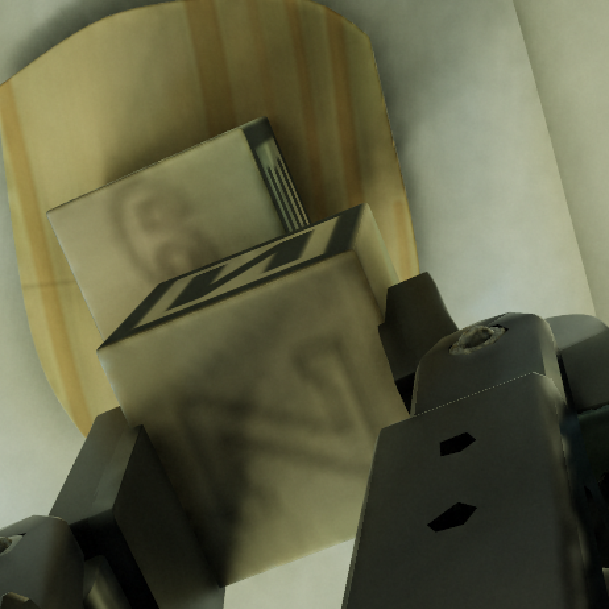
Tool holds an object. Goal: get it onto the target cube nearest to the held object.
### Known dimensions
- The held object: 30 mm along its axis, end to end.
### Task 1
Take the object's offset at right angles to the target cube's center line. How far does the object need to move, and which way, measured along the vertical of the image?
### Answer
9.0 mm toward the top

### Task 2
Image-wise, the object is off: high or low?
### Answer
Low

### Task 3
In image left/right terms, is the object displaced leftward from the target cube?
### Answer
No

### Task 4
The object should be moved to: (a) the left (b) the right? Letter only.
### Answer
a

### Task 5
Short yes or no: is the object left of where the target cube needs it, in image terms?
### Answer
No

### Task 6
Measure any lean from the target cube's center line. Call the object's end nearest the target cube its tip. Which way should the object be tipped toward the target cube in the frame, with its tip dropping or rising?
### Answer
dropping

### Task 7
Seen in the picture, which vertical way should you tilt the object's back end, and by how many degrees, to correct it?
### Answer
Up, 2°

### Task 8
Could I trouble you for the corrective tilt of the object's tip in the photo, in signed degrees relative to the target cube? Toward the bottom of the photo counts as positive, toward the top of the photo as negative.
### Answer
+2°
